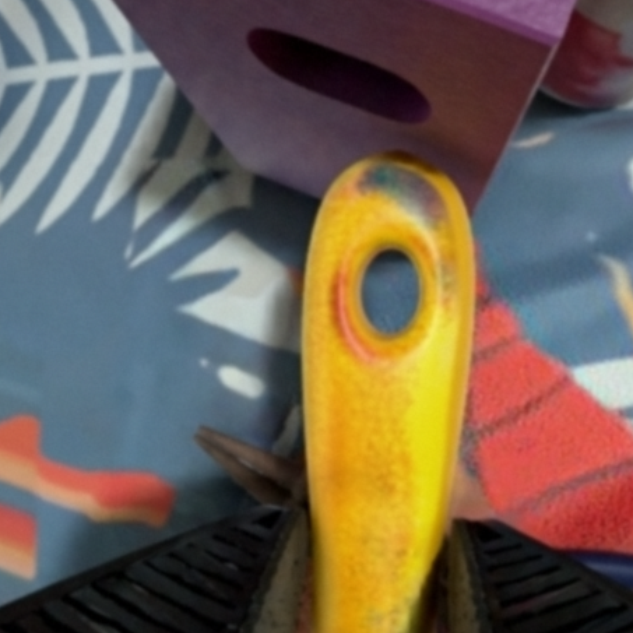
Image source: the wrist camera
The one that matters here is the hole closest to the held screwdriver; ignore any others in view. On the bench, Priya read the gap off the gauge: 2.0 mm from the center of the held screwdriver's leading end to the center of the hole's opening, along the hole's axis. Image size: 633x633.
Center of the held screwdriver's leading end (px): (397, 149)
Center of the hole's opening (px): (337, 78)
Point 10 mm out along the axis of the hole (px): (299, 166)
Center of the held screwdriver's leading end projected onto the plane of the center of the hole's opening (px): (404, 134)
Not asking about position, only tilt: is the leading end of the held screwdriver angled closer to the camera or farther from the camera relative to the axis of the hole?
Closer
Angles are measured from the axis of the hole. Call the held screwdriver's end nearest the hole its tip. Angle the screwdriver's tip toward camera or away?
away
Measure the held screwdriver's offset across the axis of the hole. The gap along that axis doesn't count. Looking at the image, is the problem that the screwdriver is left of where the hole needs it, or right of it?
It's right of it.
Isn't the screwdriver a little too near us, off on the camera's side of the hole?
No
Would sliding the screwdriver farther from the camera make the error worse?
Yes
